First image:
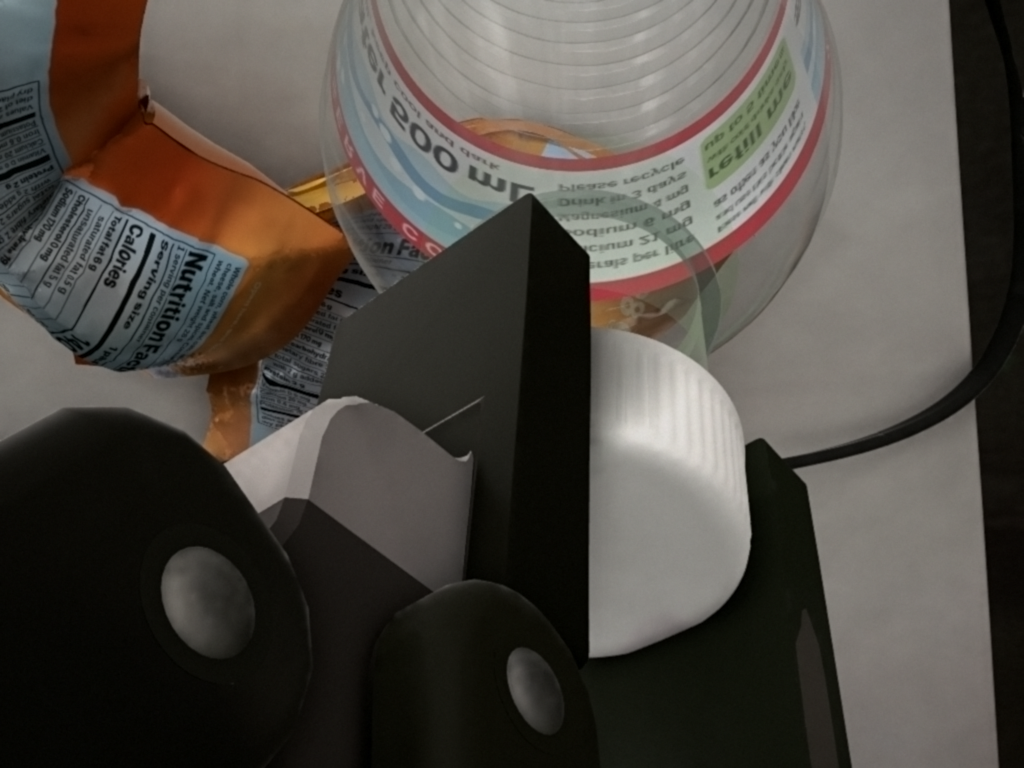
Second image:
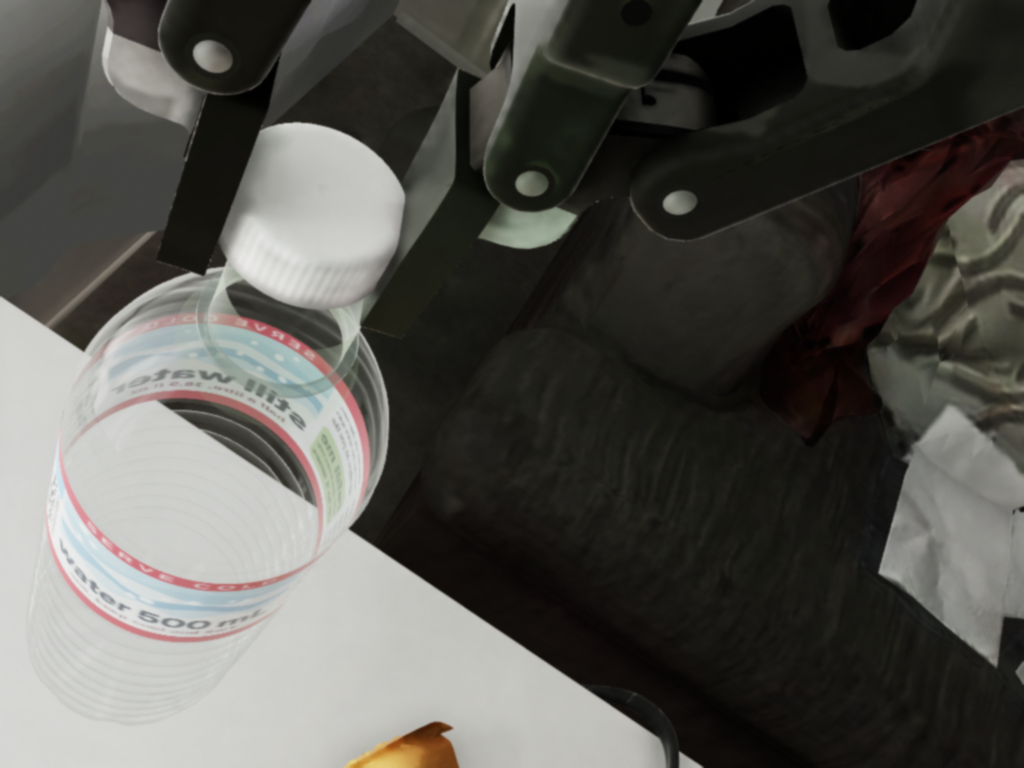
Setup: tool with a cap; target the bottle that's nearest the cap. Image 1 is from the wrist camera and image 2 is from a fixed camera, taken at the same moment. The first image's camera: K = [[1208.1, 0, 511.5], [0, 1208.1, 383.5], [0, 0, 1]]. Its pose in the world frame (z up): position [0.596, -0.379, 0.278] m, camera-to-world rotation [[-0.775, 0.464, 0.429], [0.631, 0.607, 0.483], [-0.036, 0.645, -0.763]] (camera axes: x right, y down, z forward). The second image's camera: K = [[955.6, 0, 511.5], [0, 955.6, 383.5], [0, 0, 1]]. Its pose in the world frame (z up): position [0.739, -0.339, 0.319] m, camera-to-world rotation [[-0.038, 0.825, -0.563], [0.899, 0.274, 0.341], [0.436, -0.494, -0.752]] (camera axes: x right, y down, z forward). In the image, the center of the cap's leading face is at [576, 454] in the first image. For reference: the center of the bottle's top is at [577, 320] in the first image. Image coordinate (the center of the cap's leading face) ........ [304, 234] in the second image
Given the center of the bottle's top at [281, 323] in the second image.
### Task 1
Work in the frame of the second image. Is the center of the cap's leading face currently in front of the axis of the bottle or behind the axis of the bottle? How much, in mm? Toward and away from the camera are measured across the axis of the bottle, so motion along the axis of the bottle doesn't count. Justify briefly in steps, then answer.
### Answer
The second image: leading end at [304, 234], bottle at [281, 323]
The first image: leading end at [576, 454], bottle at [577, 320]
Let g be the gap along the axis, d the offset away from the second image's camera, and s the offset to the right in the second image
s ≈ -2.5 mm
In the second image it looks 14.0 mm out along the axis: 0.6 g + 0.8 d + 0.01 s = 14.0
In the first image it looks 11.1 mm out along the axis: 0.6 g - 0.37 d + 0.71 s = 11.1
Solving: g = 22.1 mm, d = 1.0 mm
Answer: 1.0 mm behind

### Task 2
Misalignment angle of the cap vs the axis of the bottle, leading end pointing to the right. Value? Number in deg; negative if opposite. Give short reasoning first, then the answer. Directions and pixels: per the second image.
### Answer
Leading end at [304, 234]
10 mm back along its center line: [323, 194]
If it were straight, that would be at [323, 193]
The difference has a component of 0.7 px to the right
At about 7.04 px/mm, that's 0.7 / 7.04 = 0.1 mm
Its tail end leans asin(0.1 / 10) = 1° that way, so its leading end points to the left
Answer: -1

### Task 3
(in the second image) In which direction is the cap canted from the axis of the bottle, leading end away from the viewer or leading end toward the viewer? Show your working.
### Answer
If it were straight, the cap would be seen about 42° from end-on
It's seen about 40° from end-on
Its tail end leans 42 - 40 = 2° toward the viewer, so its leading end points away from the viewer
Answer: Away
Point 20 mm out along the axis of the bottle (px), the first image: [578, 462]
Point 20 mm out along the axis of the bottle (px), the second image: [314, 254]
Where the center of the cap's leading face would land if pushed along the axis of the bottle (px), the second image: [269, 312]
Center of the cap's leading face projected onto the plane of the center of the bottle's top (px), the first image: [575, 297]

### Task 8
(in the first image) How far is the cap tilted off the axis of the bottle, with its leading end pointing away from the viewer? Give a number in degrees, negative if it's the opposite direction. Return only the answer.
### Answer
-1
